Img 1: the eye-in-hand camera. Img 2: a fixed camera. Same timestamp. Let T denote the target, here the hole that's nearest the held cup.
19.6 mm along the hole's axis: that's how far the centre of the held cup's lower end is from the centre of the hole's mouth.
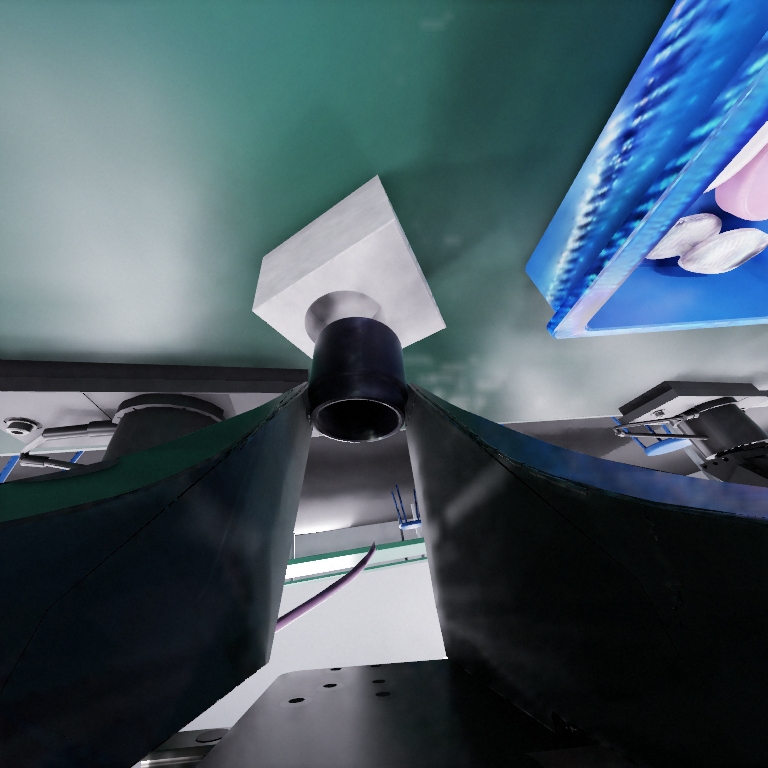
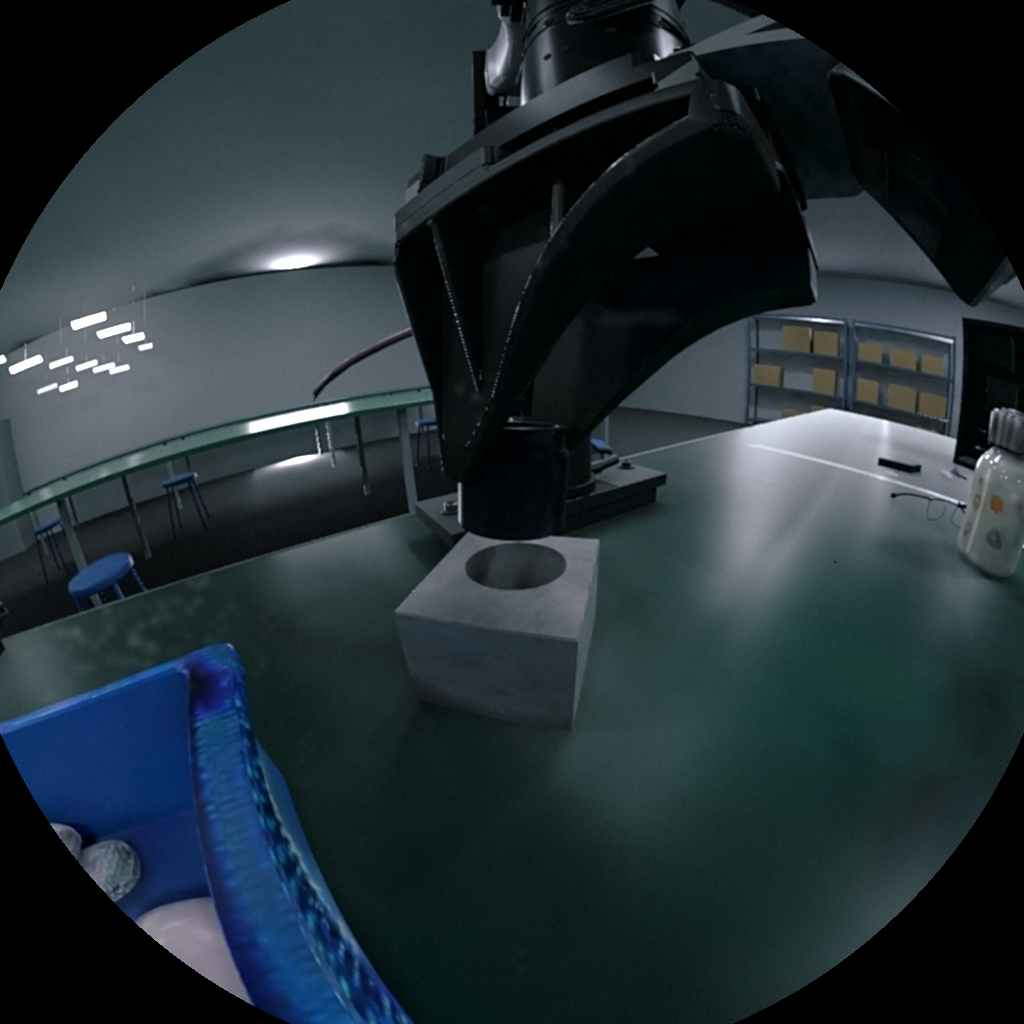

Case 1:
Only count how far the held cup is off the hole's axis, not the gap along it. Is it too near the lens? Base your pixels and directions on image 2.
Yes
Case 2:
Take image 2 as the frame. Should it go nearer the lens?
No
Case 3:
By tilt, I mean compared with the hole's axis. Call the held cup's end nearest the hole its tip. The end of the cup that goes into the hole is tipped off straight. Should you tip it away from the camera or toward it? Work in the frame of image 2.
away
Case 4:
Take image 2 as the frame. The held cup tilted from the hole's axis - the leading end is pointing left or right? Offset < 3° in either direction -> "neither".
left
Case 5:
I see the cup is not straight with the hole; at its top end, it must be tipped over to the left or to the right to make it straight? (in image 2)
It must be tipped to the left.
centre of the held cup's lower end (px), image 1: (359, 350)
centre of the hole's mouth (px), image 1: (347, 326)
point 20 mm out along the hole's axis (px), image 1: (350, 356)
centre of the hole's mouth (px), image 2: (515, 563)
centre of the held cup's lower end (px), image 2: (511, 523)
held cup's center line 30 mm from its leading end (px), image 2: (513, 441)
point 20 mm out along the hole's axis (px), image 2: (513, 517)
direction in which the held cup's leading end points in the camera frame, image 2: [-0.02, 0.95, 0.30]
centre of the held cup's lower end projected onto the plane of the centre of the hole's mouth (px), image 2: (514, 570)
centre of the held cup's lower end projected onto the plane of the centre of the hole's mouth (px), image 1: (355, 320)
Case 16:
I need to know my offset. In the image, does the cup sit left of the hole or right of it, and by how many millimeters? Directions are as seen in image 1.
Right of it, 4.1 mm
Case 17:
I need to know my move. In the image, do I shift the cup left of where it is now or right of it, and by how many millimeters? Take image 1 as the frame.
Left of it, 4.1 mm
